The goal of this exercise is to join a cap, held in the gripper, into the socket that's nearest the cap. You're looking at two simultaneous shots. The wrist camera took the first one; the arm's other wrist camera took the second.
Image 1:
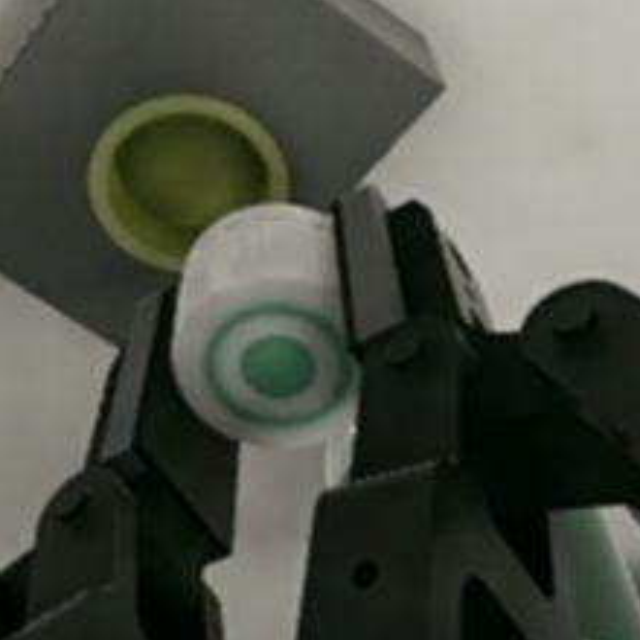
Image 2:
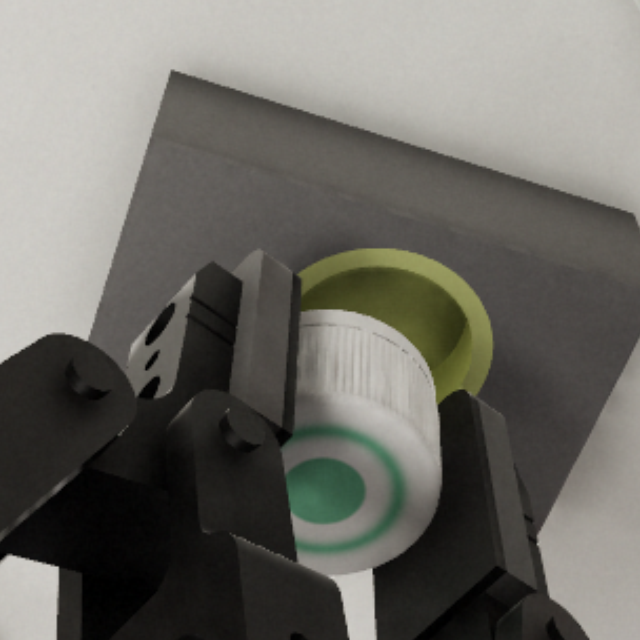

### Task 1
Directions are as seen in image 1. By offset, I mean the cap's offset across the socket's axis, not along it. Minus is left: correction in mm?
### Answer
-17 mm
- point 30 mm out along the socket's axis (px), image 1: [173, 276]

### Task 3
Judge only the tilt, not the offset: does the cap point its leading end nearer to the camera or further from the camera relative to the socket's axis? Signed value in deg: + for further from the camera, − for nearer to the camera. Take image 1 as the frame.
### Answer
0.7
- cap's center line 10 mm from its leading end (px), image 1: [277, 325]
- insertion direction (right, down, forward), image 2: [-0.01, -0.44, 0.90]
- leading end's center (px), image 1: [277, 286]
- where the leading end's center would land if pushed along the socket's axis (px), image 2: [331, 269]
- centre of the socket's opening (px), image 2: [376, 349]
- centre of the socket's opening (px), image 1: [187, 187]
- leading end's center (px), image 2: [327, 398]
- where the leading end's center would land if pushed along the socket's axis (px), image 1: [275, 178]
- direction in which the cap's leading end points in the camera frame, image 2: [0.00, -0.45, 0.89]
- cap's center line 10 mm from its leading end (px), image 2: [325, 443]

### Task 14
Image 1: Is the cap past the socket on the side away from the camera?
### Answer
No
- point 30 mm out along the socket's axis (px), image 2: [379, 463]
